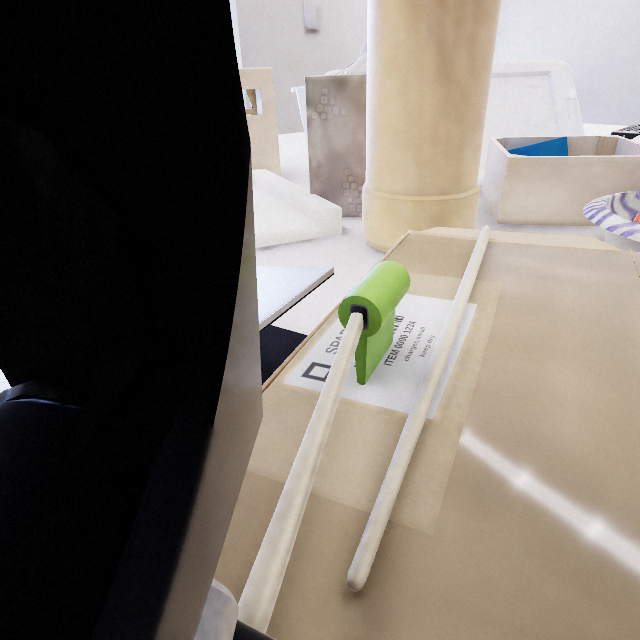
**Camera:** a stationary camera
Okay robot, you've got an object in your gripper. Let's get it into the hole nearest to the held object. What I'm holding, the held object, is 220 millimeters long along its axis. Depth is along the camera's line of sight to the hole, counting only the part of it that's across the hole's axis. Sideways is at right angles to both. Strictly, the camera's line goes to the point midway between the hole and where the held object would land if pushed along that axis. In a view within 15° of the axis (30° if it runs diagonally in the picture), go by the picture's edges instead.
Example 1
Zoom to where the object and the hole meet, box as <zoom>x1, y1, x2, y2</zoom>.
<zoom>290, 290, 390, 390</zoom>
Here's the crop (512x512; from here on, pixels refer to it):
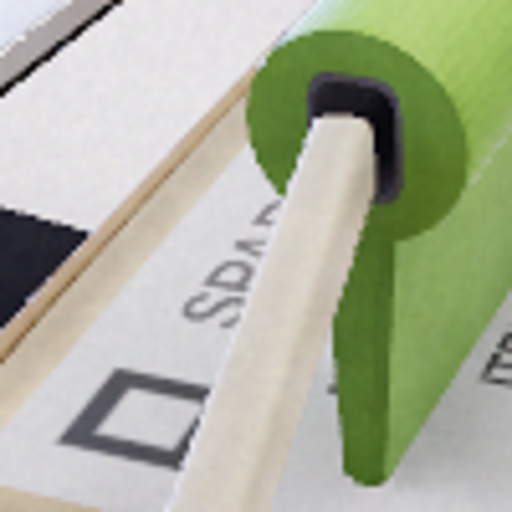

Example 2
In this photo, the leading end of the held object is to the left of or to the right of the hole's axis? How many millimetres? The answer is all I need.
0.2 mm right

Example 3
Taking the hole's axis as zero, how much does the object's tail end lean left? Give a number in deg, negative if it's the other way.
-11

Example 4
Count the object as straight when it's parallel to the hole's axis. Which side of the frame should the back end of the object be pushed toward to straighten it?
Left
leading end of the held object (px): (345, 154)
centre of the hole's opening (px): (354, 138)
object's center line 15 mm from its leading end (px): (290, 308)
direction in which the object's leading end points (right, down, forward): [0.25, -0.51, 0.82]
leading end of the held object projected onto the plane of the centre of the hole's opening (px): (357, 139)
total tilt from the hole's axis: 12 degrees
